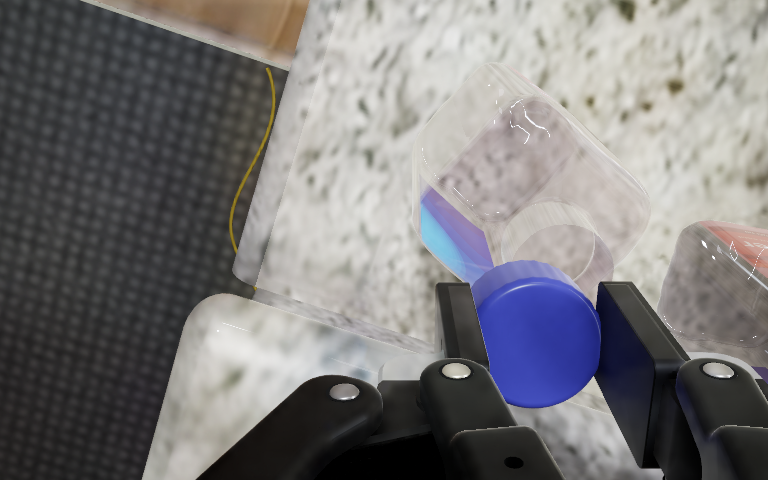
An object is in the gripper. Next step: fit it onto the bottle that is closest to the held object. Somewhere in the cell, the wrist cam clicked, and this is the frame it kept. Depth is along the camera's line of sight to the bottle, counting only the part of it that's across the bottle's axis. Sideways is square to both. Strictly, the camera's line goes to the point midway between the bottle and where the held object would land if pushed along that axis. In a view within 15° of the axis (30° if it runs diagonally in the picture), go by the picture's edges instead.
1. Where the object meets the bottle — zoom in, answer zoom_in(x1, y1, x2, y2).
zoom_in(410, 160, 700, 450)
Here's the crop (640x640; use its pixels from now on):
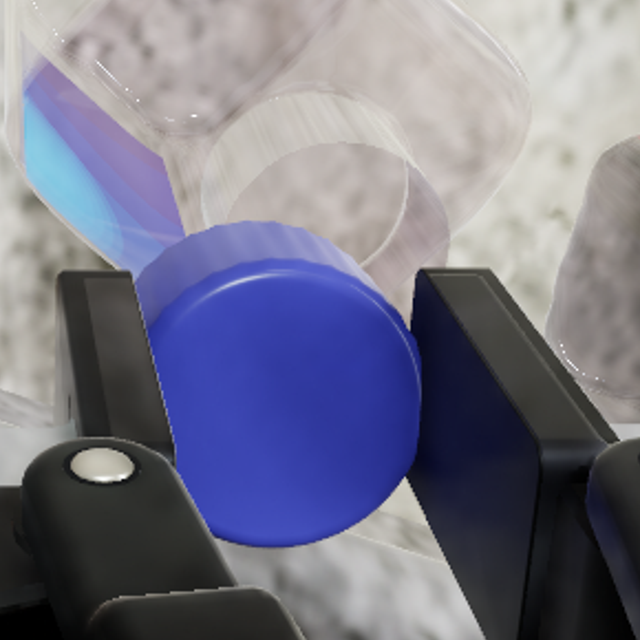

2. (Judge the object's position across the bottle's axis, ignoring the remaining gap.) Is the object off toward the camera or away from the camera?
away from the camera

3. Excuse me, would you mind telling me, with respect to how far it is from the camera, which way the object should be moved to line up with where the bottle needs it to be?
Nearer the camera

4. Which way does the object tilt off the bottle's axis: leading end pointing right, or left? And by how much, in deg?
left, 4.4°

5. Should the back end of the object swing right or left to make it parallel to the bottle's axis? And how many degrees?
left, 4.4°

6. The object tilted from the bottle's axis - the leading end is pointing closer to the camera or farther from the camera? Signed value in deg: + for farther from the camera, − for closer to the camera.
5.9

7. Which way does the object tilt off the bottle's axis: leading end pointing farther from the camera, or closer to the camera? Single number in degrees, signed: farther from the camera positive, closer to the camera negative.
5.9
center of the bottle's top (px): (334, 251)
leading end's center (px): (250, 360)
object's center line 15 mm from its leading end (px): (275, 405)
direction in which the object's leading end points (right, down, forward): [0.01, -0.19, 0.98]
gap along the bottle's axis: 0.012 m
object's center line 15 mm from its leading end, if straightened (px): (270, 422)
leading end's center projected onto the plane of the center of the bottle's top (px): (235, 317)
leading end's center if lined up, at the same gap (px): (354, 290)
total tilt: 7.4°
